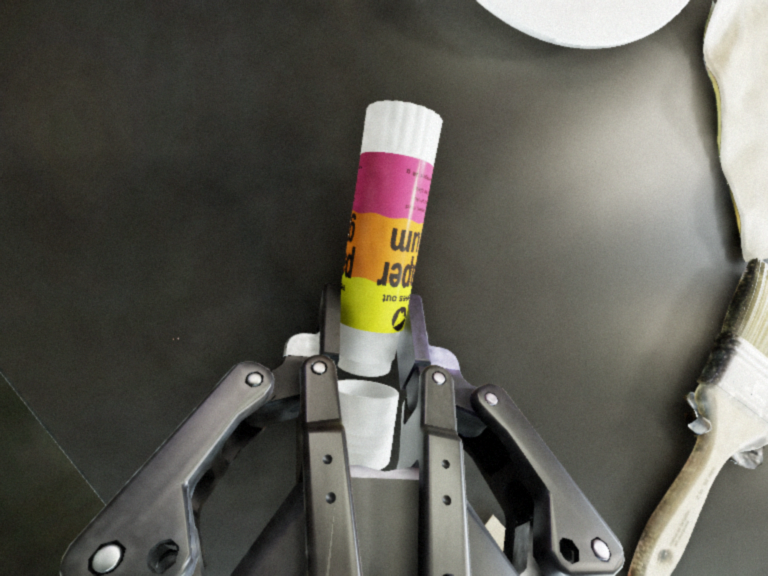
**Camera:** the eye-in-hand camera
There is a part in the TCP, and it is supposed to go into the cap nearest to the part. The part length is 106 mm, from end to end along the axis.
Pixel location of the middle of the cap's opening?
(365, 388)
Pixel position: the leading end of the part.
(363, 365)
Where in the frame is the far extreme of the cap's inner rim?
(366, 381)
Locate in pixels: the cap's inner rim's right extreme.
(396, 392)
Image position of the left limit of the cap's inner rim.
(334, 384)
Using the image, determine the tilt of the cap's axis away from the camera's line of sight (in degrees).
76°
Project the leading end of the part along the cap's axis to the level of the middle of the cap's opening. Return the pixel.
(359, 387)
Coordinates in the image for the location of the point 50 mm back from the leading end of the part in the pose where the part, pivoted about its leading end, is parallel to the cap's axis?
(378, 255)
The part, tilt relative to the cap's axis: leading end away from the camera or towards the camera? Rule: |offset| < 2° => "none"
Away
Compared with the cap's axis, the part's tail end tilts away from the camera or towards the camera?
Towards
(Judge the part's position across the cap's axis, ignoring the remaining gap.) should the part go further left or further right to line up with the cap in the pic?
further right
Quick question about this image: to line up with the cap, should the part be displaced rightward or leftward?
It should be displaced rightward.
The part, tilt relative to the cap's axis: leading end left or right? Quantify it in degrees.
Left, 1°
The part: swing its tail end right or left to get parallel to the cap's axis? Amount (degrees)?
Left, 1°
